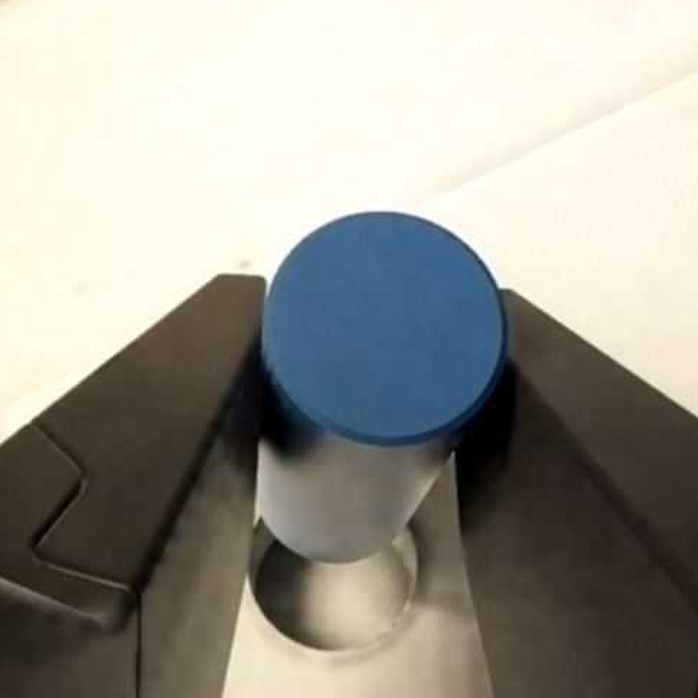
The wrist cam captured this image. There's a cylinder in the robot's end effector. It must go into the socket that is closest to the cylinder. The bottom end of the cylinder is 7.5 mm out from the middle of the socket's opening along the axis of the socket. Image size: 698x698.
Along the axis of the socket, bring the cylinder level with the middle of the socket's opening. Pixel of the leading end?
[334, 500]

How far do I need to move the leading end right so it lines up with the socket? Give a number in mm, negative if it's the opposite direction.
-0.4

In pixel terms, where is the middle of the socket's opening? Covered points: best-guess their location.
[331, 561]

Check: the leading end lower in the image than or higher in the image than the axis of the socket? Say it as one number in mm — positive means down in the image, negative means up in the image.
-6.1

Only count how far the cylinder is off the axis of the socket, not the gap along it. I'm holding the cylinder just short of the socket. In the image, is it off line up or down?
up

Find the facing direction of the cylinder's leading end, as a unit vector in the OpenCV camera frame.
[-0.03, 0.44, 0.90]

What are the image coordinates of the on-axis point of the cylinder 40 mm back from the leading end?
[373, 361]

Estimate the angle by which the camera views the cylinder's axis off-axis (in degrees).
12.4 degrees

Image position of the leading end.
[334, 479]

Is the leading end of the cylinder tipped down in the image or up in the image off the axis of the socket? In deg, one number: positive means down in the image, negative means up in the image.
-4.8

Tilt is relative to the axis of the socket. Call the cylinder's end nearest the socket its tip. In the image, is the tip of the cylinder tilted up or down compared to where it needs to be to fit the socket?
up

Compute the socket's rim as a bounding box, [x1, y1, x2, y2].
[248, 478, 415, 649]

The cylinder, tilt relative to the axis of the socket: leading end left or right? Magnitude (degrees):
left, 3.9 degrees

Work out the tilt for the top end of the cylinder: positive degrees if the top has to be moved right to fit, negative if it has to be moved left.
-3.9°

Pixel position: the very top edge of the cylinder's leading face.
[333, 398]

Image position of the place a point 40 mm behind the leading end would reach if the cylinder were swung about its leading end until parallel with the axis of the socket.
[334, 316]
